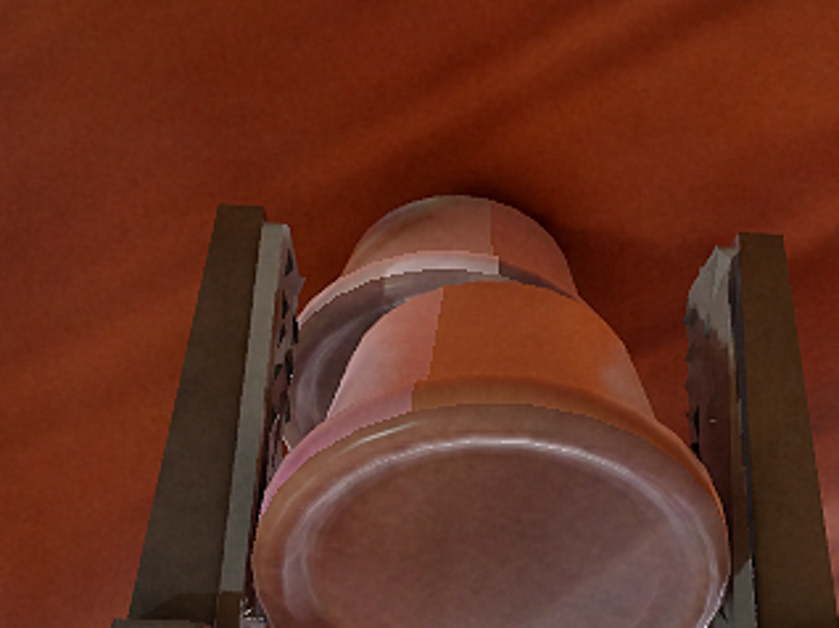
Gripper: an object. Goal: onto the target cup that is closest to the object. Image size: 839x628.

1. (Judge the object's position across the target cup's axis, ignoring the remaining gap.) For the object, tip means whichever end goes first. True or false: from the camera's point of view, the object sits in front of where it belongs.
True
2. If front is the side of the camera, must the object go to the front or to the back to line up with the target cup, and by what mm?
To the back, 11.4 mm.
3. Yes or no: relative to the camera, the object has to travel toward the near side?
No
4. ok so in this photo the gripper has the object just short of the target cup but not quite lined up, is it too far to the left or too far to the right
too far to the right
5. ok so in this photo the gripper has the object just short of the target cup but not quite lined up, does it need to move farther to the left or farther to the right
farther to the left
